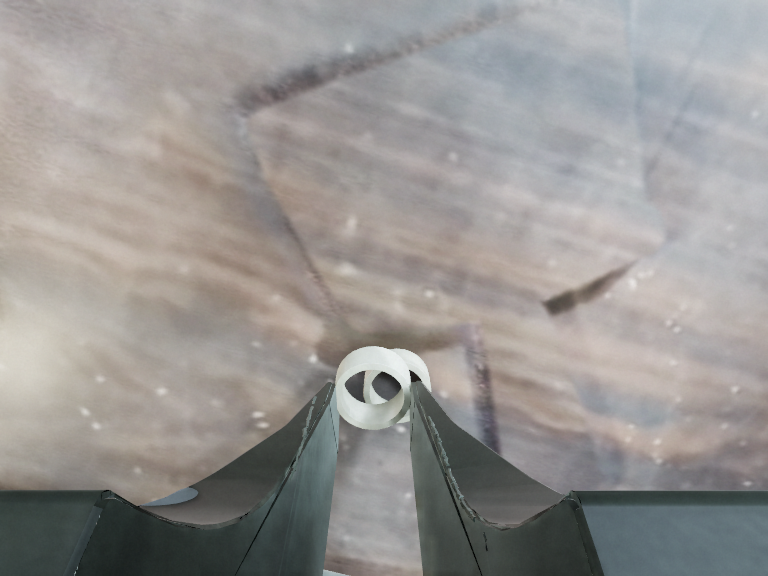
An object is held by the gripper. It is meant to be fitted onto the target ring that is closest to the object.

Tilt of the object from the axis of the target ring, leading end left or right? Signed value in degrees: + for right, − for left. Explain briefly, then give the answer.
Leading end at (373,378)
10 mm back along its center line: (372,398)
If it were straight, that would be at (372,394)
The difference has a component of 0.1 px right
At about 3.72 px/mm, that's 0.1 / 3.72 = 0.0 mm
Its tail end leans asin(0.0 / 10) = 0° that way
=> 0
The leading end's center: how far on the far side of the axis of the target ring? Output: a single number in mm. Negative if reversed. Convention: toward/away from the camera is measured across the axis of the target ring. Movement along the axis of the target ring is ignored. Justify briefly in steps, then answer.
Leading end at (373,378), target ring at (397,392)
Gap along the axis ≈ 9.6 mm
Pushed straight on, it lands at (374,365)
Its miss has a component of 27.1 px toward the camera
Scale that way ≈ 3.01 px/mm
Offset = 27.1 / 3.01 = 9.0 mm
=> -9.0
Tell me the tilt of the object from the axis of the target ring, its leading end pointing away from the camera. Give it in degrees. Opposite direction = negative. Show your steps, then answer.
If it were straight, the object would be seen about 25° from end-on
It's seen about 31° from end-on
Its tail end leans 31 - 25 = 6° away from the camera, so its leading end points toward the camera
=> -6
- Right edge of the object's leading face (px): (410,379)
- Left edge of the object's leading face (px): (336,378)
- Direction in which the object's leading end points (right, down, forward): [0.01, -0.36, 0.93]
